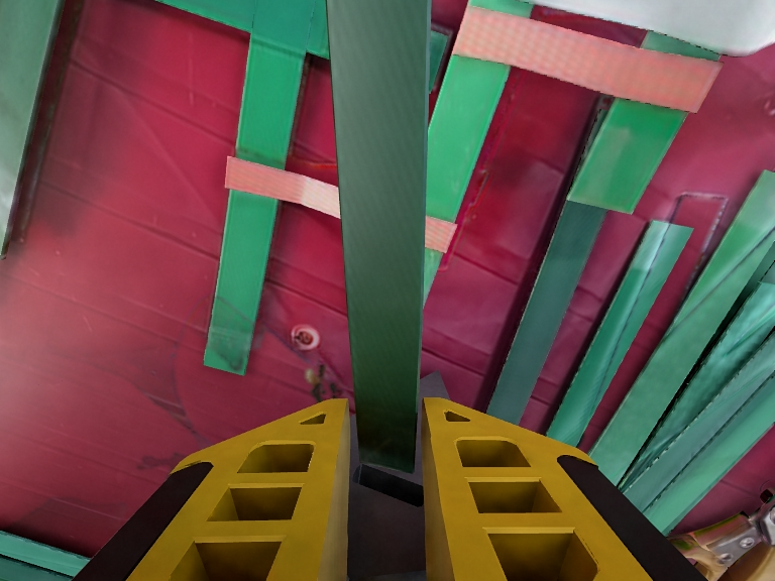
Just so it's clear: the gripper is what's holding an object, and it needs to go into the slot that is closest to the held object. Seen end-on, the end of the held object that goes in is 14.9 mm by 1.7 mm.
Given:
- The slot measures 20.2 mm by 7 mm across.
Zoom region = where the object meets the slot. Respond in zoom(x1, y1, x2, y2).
zoom(190, 261, 510, 581)
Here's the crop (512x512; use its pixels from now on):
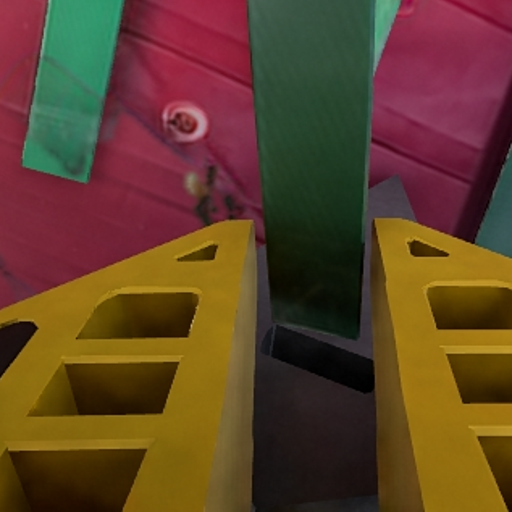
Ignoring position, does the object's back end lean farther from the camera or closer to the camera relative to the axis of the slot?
closer
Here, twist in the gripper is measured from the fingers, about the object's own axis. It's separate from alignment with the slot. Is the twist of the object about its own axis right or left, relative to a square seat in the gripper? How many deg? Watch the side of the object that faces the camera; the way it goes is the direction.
left, 20°
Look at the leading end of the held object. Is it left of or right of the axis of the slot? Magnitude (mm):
left, 1.6 mm
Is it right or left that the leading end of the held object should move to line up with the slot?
right
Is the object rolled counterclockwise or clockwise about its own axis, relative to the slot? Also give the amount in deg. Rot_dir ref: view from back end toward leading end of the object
0°
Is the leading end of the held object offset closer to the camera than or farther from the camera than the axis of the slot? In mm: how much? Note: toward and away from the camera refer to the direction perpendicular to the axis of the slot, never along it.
closer, 5.8 mm
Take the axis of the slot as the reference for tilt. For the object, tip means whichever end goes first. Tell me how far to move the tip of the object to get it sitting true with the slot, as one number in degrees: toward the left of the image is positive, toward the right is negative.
9°
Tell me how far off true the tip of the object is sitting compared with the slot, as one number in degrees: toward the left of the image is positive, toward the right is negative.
-9°
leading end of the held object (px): (315, 329)
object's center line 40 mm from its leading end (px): (302, 115)
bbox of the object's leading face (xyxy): [270, 313, 360, 346]
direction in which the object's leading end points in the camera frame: [0.04, 0.87, 0.50]
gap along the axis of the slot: 11.7 mm
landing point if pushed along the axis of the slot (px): (304, 384)
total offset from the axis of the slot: 6.0 mm
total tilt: 12°
